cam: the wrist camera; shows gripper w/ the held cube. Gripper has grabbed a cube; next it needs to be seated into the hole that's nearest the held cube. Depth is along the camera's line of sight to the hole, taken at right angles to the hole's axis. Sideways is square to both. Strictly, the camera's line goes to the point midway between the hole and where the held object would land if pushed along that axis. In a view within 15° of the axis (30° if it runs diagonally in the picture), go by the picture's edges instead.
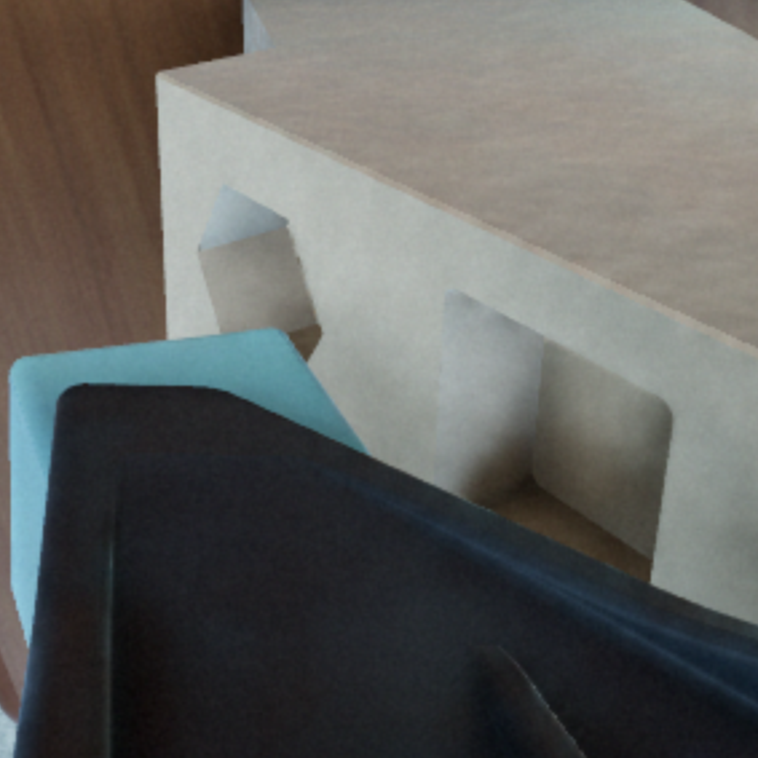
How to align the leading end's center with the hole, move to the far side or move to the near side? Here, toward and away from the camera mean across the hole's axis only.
far side

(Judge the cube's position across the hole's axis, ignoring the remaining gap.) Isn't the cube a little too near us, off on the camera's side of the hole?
Yes

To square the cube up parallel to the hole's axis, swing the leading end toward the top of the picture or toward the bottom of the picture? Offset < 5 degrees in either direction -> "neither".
up

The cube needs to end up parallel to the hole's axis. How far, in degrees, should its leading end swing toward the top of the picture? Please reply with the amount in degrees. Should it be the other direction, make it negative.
+12

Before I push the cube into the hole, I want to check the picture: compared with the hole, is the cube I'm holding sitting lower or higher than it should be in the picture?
higher

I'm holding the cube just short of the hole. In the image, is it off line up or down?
up

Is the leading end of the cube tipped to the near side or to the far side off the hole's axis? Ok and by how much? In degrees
7 degrees to the near side

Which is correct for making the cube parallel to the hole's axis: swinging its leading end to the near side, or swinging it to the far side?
far side

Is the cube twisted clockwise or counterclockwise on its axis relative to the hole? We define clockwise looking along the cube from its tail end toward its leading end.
clockwise

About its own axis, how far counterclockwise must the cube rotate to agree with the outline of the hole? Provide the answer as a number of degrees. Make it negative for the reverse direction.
+5
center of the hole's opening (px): [536, 473]
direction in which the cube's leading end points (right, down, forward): [0.95, -0.09, 0.29]
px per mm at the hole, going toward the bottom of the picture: 11.5
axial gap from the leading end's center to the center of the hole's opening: 24.0 mm
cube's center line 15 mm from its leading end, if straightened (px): [160, 588]
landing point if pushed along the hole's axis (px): [541, 429]
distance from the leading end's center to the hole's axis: 4.7 mm
